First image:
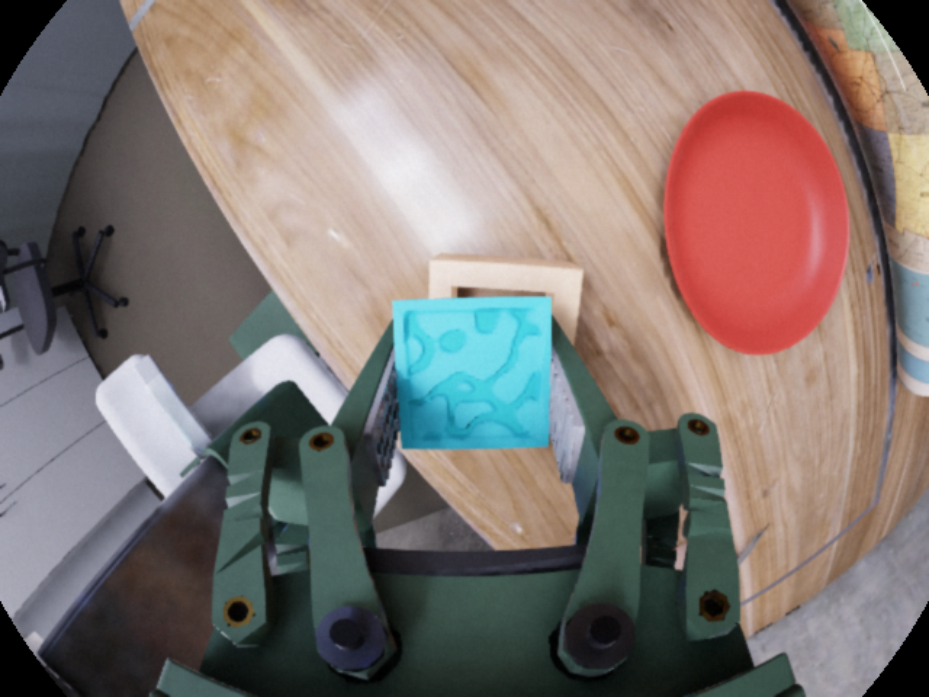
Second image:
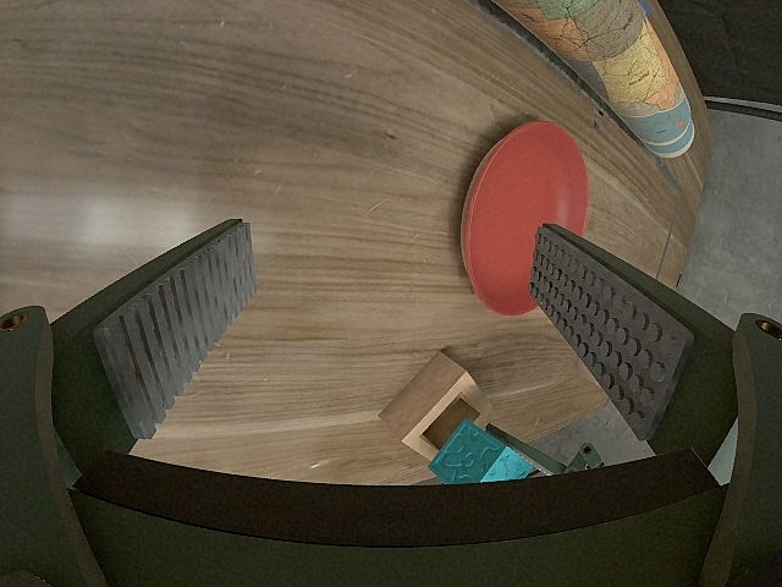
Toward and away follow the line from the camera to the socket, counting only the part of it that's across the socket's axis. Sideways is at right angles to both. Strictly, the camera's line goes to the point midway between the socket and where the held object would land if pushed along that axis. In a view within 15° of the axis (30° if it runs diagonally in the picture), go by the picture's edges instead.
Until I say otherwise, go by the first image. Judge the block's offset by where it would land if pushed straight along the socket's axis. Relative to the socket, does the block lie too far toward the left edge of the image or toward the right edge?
It lies too far toward the left edge.
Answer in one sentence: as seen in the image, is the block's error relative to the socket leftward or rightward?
Its error is leftward.
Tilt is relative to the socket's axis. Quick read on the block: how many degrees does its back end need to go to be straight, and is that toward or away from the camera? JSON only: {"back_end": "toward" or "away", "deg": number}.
{"back_end": "away", "deg": 12}
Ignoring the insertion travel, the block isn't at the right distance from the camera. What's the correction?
Move it farther from the camera.
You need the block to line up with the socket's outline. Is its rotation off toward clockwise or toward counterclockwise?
It's off toward counterclockwise.
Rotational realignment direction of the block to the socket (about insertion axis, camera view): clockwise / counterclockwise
clockwise
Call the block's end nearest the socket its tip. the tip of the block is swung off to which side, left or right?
left
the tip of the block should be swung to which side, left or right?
right
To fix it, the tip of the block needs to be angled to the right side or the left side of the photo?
It needs to be angled to the right side.
